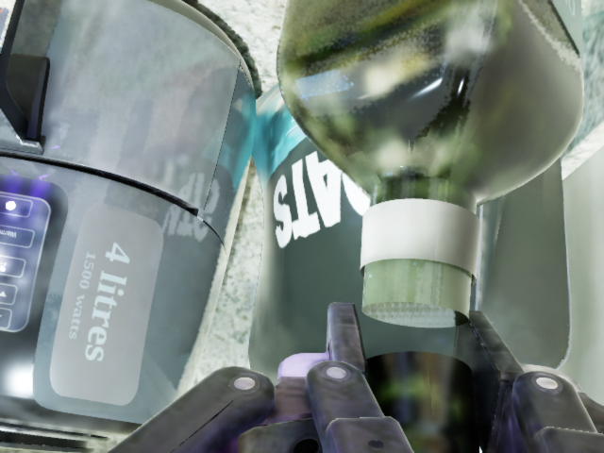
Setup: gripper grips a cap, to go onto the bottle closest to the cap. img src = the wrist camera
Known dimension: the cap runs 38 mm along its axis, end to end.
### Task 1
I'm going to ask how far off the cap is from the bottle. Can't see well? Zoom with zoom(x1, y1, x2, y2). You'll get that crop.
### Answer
zoom(280, 193, 540, 453)
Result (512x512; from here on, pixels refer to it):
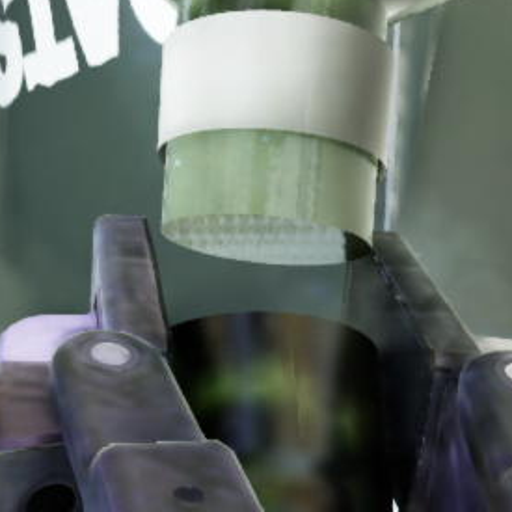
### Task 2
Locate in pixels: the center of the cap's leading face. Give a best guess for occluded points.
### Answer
[256, 360]
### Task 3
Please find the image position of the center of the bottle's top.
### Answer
[264, 241]
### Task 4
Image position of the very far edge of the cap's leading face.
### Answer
[256, 402]
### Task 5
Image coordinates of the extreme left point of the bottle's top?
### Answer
[159, 231]
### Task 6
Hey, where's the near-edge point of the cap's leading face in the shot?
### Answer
[255, 311]
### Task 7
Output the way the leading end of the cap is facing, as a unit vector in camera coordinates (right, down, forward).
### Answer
[0.05, -0.81, 0.58]
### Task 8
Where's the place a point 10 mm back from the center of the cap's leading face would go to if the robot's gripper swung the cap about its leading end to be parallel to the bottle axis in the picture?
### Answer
[250, 441]
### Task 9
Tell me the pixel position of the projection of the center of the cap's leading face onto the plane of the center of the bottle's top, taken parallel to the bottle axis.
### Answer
[264, 244]
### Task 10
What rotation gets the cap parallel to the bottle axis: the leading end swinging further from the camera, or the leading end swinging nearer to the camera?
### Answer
nearer
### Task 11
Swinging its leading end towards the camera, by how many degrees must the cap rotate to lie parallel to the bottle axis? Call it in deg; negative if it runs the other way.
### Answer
14
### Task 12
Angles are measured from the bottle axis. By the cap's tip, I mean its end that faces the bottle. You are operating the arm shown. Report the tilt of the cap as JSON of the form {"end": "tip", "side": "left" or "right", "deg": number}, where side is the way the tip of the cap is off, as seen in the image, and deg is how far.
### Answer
{"end": "tip", "side": "left", "deg": 7}
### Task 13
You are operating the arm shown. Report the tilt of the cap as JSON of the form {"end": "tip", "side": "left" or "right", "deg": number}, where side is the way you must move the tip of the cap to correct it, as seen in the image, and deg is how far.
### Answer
{"end": "tip", "side": "right", "deg": 7}
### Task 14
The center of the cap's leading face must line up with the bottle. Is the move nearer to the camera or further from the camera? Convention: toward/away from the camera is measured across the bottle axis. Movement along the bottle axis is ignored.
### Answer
nearer
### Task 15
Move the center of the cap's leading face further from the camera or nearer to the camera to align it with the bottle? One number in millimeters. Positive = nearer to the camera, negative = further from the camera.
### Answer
2.2
